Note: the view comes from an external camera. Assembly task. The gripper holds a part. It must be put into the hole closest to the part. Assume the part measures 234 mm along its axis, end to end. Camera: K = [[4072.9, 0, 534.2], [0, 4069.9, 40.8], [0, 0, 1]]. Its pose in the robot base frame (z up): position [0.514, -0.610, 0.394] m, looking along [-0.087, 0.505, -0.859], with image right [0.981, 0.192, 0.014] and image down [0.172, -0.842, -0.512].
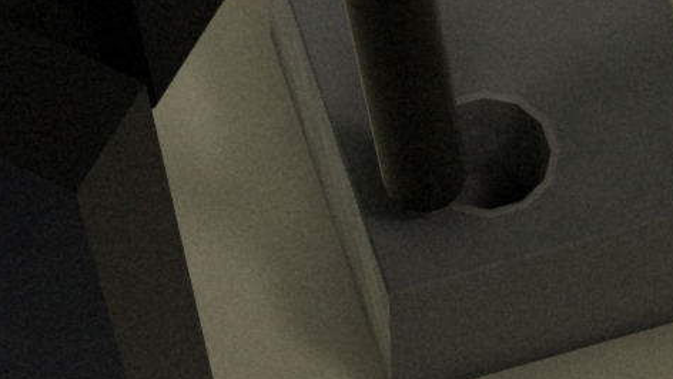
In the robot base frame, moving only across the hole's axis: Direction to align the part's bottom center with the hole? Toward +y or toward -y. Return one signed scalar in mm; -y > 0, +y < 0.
-6.8
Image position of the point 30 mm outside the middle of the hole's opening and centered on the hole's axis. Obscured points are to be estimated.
(488, 3)
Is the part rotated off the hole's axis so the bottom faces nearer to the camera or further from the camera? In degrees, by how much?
4° further
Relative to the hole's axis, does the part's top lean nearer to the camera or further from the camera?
nearer
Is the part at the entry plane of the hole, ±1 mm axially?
no
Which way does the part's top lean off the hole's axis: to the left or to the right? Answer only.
left
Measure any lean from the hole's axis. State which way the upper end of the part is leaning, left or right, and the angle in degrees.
Left, 4 degrees
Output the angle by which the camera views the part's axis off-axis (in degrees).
25
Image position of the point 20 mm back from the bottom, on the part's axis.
(408, 88)
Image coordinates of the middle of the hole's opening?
(487, 153)
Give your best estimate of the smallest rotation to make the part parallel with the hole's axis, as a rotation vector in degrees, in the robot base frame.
[-5, 3, 0]
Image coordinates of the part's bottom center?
(424, 173)
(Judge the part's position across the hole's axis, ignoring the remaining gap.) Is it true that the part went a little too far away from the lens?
No
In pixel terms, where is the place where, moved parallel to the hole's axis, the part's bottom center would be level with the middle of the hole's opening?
(425, 201)
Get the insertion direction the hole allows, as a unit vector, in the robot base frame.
[0.00, 0.00, -1.00]
